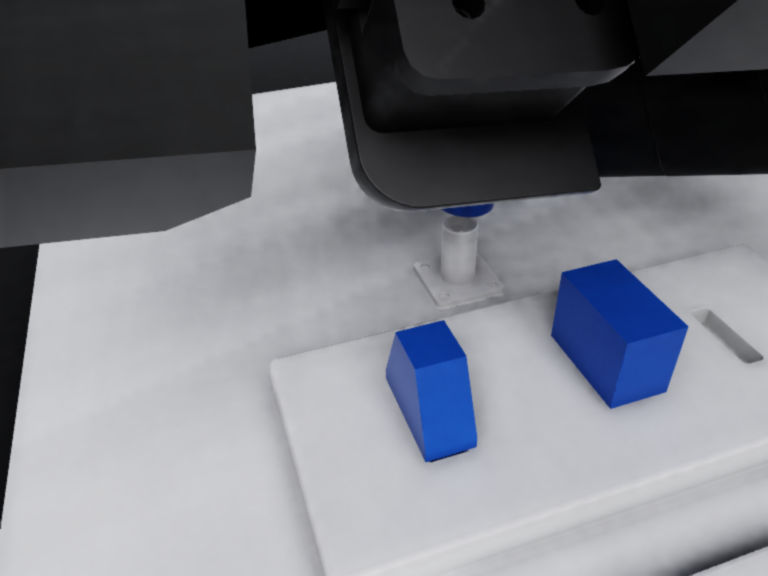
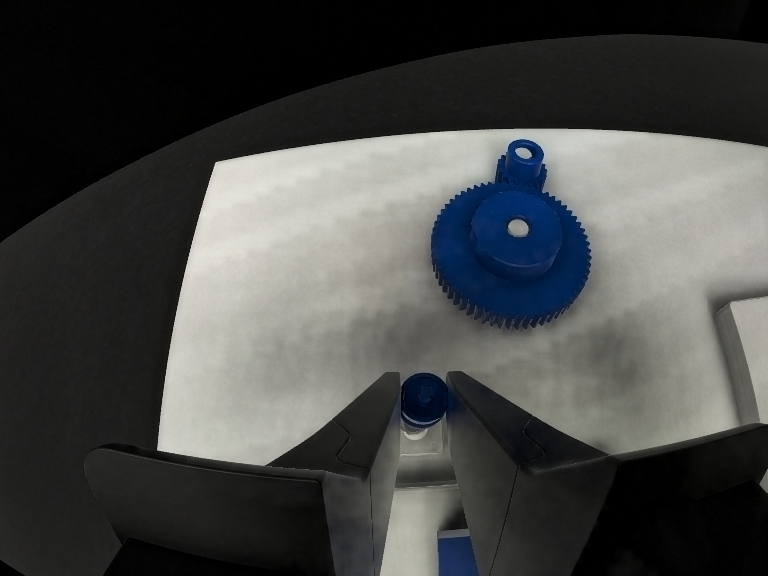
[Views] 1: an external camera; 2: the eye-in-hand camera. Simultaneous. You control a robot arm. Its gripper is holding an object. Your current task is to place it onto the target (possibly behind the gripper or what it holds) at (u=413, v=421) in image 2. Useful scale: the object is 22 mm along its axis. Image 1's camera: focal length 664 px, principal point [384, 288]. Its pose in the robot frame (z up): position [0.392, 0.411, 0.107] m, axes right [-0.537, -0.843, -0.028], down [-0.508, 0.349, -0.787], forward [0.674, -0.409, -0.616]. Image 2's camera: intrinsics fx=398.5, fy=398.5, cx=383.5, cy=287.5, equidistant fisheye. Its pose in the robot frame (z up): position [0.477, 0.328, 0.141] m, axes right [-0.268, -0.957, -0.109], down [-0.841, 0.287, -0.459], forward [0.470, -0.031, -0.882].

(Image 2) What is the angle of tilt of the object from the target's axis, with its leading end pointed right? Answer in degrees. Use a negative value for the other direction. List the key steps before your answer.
Leading end at [421, 405]
20 mm back along its center line: [426, 393]
If it were straight, that would be at [419, 390]
The difference has a component of 6.6 px right
At about 4.14 px/mm, that's 6.6 / 4.14 = 1.6 mm
Its tail end leans asin(1.6 / 20) = 5° that way, so its leading end points left
=> -5
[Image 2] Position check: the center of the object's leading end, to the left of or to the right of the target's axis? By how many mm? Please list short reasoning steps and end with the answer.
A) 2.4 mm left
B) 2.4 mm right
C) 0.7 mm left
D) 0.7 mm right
Leading end at [421, 405], target at [413, 421]
Gap along the axis ≈ 2.8 mm
Pushed straight on, it lands at [421, 407]
Its miss has a component of 8.2 px right
Scale that way ≈ 3.39 px/mm
Offset = 8.2 / 3.39 = 2.4 mm
=> B
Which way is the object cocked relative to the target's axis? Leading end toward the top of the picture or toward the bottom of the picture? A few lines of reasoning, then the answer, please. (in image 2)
Leading end at [421, 405]
20 mm back along its center line: [426, 393]
If it were straight, that would be at [419, 390]
The difference has a component of 3.0 px toward the bottom of the picture
At about 4.0 px/mm, that's 3.0 / 4.0 = 0.8 mm
Its tail end leans asin(0.8 / 20) = 2° that way, so its leading end points toward the top of the picture
=> Up
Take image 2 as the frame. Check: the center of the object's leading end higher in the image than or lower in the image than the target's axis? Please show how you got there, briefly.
Leading end at [421, 405], target at [413, 421]
Gap along the axis ≈ 2.8 mm
Pushed straight on, it lands at [421, 407]
Its miss has a component of 14.2 px toward the top of the picture
Scale that way ≈ 3.3 px/mm
Offset = 14.2 / 3.3 = 4.3 mm
=> Higher
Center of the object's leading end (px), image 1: [463, 202]
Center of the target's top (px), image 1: [460, 223]
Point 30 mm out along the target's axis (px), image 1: [466, 99]
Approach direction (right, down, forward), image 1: [0.03, 0.79, 0.62]
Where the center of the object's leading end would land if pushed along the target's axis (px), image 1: [463, 212]
